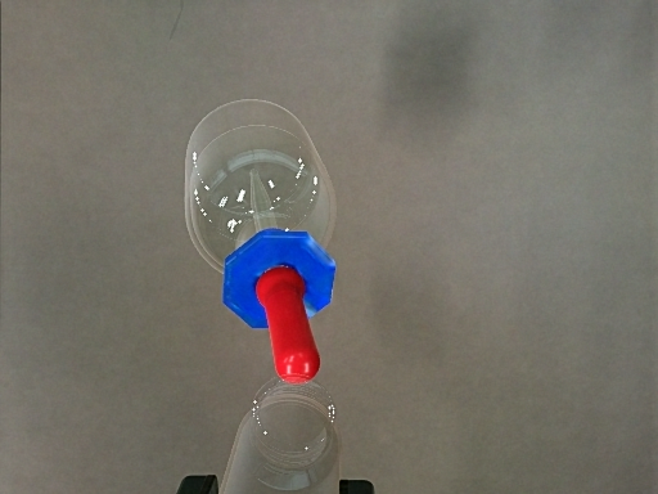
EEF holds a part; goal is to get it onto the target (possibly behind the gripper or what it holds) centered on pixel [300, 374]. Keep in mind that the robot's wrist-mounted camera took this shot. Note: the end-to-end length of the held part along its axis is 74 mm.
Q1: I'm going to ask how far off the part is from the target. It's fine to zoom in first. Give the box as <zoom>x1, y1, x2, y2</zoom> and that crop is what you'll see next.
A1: <zoom>160, 294, 360, 494</zoom>
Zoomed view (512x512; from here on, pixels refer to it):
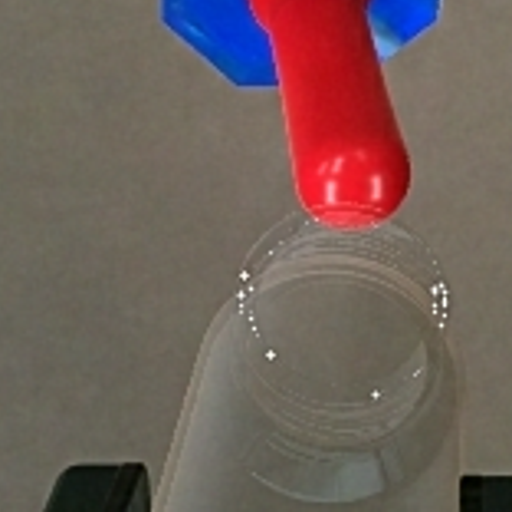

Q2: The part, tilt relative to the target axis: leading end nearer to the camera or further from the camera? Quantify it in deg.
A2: Further, 21 degrees

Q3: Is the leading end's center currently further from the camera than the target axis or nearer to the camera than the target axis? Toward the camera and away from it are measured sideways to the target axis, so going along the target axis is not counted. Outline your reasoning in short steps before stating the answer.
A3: Leading end at (344, 302), target at (360, 205)
Gap along the axis ≈ 6.0 mm
Pushed straight on, it lands at (336, 264)
Its miss has a component of 52.4 px further from the camera
Scale that way ≈ 6.96 px/mm
Offset = 52.4 / 6.96 = 7.5 mm
=> Further

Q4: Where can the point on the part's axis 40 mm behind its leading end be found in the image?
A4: (315, 504)

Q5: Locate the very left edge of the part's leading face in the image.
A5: (237, 321)

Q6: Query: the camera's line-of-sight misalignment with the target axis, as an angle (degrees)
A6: 42 degrees

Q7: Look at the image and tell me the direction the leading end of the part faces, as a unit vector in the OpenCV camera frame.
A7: [0.02, -0.21, 0.98]

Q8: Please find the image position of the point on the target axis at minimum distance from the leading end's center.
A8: (369, 242)
